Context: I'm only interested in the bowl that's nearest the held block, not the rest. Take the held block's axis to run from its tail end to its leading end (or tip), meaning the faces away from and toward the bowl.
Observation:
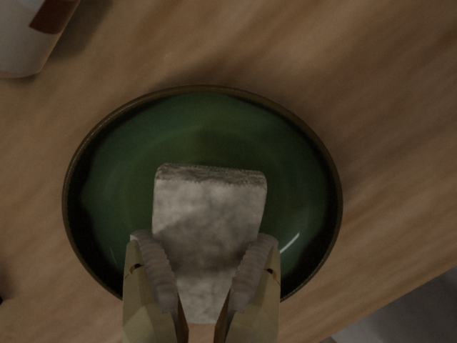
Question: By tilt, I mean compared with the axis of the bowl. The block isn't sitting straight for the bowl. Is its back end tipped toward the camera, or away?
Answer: Toward
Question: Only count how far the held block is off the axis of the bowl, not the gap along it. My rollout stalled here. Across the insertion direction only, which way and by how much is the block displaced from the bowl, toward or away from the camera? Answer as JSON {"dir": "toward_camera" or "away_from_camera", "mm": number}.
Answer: {"dir": "away_from_camera", "mm": 3.4}
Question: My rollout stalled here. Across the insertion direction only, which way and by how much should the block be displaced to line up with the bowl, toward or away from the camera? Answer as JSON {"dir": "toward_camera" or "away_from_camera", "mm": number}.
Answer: {"dir": "toward_camera", "mm": 3.4}
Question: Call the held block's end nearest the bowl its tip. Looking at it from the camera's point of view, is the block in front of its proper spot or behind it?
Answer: behind
